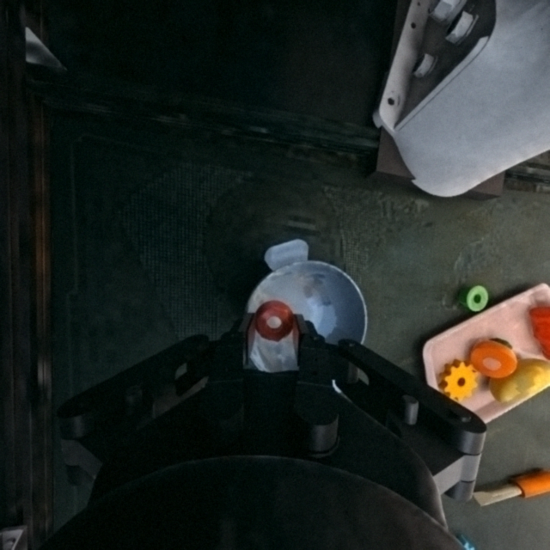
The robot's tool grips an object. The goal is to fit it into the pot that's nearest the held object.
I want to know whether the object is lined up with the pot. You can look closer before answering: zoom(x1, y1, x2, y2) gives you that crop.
zoom(110, 140, 450, 480)
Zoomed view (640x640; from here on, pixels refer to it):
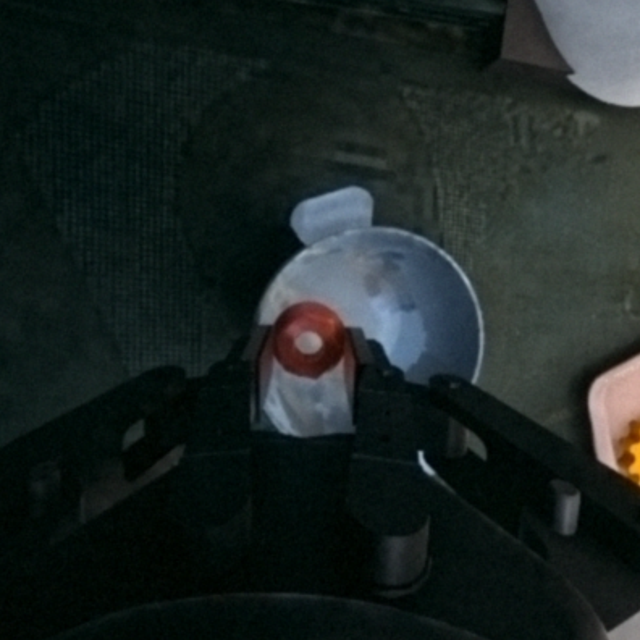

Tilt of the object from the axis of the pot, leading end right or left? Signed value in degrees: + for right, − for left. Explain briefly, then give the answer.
Leading end at (308, 339)
10 mm back along its center line: (308, 345)
If it were straight, that would be at (312, 346)
The difference has a component of 4.3 px left
At about 2.42 px/mm, that's 4.3 / 2.42 = 1.8 mm
Its tail end leans asin(1.8 / 10) = 10° that way, so its leading end points right
Final answer: 10

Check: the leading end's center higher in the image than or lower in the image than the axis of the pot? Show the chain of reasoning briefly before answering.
Leading end at (308, 339), pot at (373, 348)
Gap along the axis ≈ 8.7 mm
Pushed straight in, it lands at (305, 333)
Its miss has a component of 18.4 px toward the top of the picture
Scale that way ≈ 2.11 px/mm
Offset = 18.4 / 2.11 = 8.7 mm
Final answer: Higher

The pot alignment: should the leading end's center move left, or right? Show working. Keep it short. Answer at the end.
Leading end at (308, 339), pot at (373, 348)
Gap along the axis ≈ 8.7 mm
Pushed straight in, it lands at (305, 333)
Its miss has a component of 67.9 px left
Scale that way ≈ 2.09 px/mm
Offset = 67.9 / 2.09 = 32.5 mm
Final answer: Right

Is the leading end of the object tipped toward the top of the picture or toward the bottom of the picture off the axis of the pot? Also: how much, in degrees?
Down, 2°

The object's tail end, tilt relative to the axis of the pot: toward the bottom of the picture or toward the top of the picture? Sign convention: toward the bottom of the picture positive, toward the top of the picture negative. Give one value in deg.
-2
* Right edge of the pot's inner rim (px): (480, 342)
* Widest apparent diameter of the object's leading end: 77 px
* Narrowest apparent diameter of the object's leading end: 75 px
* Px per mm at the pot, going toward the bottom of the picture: 2.1
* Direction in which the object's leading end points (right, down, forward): [0.01, -0.03, 1.00]
